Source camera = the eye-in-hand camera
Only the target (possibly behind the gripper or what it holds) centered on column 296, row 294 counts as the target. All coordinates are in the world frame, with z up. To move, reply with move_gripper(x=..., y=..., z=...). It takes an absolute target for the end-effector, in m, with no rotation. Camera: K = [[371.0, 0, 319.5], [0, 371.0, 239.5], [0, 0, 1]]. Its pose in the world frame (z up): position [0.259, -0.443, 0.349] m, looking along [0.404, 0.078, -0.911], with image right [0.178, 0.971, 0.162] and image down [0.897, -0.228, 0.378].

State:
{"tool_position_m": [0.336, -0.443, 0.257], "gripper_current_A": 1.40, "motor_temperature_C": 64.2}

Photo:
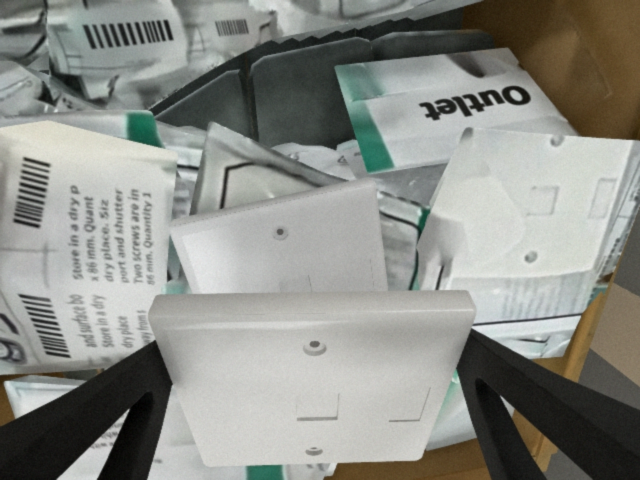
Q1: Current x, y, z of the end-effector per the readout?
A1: [0.336, -0.443, 0.257]
